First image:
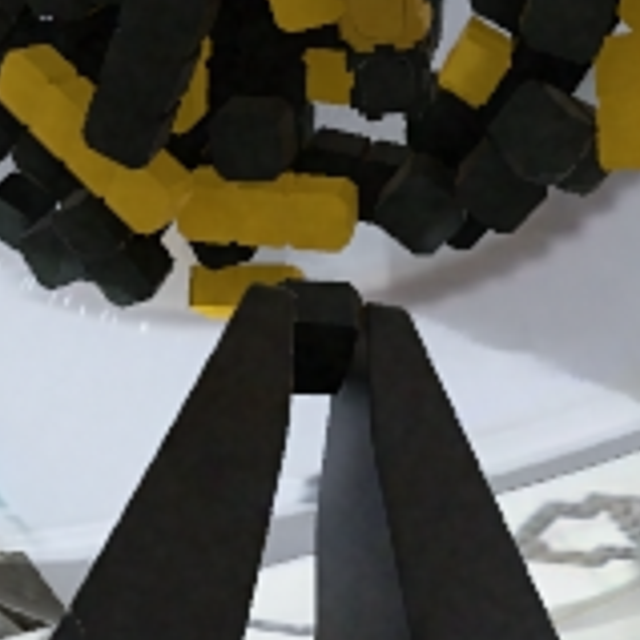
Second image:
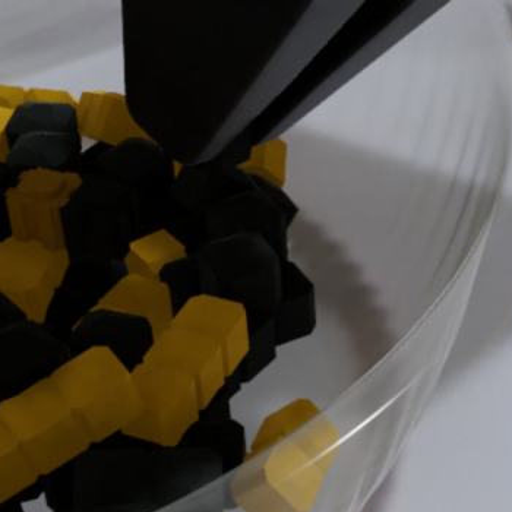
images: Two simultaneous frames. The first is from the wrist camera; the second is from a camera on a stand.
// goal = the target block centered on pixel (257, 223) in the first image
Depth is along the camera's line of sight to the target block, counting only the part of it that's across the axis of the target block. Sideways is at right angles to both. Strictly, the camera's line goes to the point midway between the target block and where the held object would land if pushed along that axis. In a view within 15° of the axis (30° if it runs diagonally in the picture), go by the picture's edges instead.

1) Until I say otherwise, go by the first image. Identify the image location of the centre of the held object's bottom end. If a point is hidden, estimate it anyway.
(312, 316)

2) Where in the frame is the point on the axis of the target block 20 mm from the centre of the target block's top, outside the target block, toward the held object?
(200, 315)

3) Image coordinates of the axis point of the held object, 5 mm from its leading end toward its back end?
(314, 350)

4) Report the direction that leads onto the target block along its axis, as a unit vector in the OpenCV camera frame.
[0.26, -0.33, 0.91]

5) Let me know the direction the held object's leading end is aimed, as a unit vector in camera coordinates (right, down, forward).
[0.01, -0.41, 0.91]

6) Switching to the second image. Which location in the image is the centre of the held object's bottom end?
(205, 154)

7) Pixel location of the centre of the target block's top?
(181, 344)

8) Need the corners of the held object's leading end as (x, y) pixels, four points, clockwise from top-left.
(152, 151), (196, 134), (257, 156), (214, 175)

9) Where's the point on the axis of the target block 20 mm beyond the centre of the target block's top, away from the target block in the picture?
(163, 198)

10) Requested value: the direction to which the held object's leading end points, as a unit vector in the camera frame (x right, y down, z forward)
[-0.14, 0.85, 0.51]

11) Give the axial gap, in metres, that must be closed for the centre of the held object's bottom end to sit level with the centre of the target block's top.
0.0190 m

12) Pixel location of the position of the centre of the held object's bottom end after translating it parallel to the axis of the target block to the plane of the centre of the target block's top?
(219, 290)

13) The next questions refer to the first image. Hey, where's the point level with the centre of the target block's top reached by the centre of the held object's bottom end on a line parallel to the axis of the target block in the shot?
(349, 225)

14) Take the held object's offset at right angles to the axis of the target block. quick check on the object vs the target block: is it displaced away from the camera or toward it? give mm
toward the camera, 5.3 mm

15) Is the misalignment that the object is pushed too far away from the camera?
No

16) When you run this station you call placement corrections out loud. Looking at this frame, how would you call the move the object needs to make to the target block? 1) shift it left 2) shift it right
1

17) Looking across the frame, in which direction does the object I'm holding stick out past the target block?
To the right.

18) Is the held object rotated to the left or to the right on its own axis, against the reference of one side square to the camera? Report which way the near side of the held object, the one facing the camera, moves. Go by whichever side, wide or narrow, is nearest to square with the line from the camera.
right

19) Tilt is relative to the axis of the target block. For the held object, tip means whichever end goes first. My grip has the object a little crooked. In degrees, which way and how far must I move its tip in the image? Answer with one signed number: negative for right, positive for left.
-15°

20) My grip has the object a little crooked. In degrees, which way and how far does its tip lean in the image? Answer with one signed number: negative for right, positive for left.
15°

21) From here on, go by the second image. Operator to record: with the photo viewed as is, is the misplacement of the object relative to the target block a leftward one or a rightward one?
Rightward

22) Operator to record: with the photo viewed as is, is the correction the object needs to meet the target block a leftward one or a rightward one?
Leftward

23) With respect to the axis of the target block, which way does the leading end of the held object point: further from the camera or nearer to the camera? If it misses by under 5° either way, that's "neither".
nearer

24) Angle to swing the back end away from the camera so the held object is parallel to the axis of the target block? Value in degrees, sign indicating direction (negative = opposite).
-10

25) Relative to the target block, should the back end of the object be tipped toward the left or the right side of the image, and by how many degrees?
Toward the left side, 11 degrees

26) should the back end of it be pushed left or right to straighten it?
left
